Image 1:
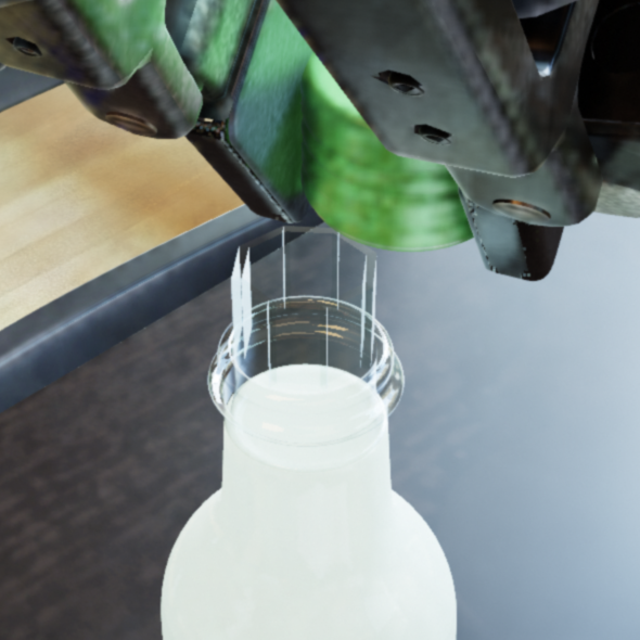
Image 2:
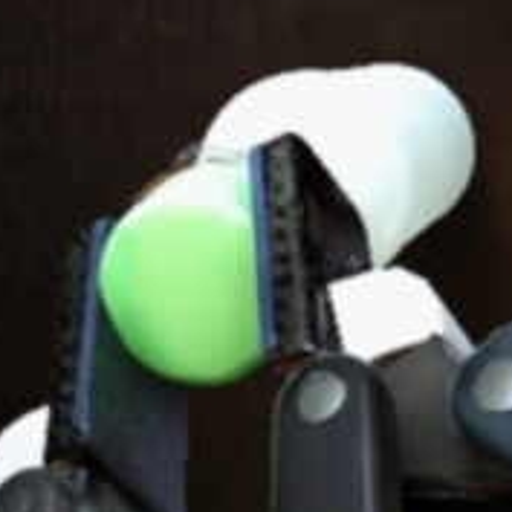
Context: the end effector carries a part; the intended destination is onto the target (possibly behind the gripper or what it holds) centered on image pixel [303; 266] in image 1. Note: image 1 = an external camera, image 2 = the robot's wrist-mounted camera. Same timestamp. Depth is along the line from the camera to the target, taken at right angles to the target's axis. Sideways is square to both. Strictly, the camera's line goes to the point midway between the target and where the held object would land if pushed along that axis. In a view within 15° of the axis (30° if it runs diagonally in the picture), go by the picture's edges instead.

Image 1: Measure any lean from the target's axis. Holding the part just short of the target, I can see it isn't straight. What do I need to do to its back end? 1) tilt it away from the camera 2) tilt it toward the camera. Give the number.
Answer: 1
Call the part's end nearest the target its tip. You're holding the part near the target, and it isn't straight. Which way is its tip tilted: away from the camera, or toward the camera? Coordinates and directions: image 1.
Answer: away
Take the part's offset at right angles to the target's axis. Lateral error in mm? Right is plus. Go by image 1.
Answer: 12.9 mm
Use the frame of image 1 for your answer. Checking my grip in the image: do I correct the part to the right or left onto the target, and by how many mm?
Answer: Left, 12.9 mm
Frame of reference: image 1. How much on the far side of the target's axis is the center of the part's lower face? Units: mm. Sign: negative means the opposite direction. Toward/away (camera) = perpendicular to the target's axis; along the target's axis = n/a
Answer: -9.3
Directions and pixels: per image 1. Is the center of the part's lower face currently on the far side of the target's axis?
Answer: no
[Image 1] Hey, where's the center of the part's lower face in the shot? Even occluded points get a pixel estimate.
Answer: (407, 181)
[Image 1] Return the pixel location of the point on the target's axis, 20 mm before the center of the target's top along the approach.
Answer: (302, 138)
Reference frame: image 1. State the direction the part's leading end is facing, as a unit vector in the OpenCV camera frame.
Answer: [0.09, 0.69, 0.71]
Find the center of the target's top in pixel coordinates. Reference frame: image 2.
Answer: (178, 234)
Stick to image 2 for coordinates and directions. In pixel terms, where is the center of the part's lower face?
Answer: (225, 250)
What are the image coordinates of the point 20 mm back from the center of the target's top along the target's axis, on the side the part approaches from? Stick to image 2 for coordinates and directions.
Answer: (123, 257)
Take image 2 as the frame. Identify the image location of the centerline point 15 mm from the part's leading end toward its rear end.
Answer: (195, 285)
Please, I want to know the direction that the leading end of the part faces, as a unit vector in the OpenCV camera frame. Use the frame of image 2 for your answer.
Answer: [0.29, -0.09, 0.95]
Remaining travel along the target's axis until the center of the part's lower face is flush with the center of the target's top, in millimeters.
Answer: 19.5 mm
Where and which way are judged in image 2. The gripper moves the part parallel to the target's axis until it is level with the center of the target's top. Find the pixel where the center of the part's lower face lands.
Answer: (270, 228)
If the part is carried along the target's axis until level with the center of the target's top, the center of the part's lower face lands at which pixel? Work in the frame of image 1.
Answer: (401, 309)
